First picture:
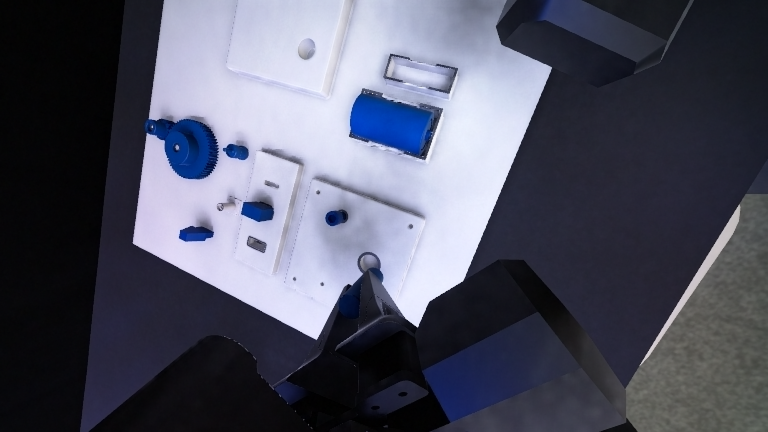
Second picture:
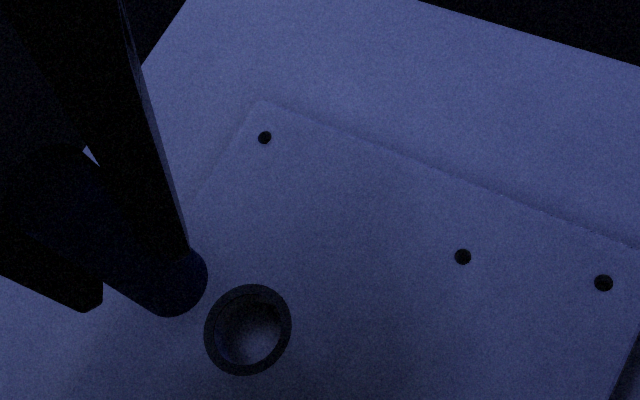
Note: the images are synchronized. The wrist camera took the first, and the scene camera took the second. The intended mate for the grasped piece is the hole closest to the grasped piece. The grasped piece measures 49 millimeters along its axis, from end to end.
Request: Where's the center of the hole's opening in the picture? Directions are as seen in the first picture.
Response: [368, 263]
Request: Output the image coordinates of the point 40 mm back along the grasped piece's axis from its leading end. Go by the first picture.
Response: [355, 299]
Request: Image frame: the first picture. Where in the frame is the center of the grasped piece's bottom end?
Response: [374, 276]
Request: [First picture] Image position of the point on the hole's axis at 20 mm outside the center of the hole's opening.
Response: [361, 271]
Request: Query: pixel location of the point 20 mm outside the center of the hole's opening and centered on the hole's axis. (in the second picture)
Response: [213, 305]
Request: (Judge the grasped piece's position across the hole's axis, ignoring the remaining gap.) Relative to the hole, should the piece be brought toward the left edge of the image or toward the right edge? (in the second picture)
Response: It should be brought toward the right edge.
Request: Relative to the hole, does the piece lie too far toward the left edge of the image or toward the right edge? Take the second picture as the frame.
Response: It lies too far toward the left edge.
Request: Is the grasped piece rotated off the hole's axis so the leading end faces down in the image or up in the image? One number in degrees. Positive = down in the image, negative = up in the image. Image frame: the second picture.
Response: 1
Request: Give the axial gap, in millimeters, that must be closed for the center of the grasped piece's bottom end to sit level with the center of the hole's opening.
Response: 20 mm
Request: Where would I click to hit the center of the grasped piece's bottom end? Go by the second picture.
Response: [174, 282]
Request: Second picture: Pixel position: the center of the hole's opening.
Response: [246, 328]
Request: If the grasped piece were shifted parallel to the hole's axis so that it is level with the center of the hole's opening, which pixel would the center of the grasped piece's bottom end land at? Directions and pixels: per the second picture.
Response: [210, 307]
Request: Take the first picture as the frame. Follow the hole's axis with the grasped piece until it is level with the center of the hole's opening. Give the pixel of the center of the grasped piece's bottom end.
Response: [380, 269]
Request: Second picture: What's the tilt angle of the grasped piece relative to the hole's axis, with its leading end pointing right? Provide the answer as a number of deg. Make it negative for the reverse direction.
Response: 0
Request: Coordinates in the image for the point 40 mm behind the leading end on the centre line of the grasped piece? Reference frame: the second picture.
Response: [75, 208]
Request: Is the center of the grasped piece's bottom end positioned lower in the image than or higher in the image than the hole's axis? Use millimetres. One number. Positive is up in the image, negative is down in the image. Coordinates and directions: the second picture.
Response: 6
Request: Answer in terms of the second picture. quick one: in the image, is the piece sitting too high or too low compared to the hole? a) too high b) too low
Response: a
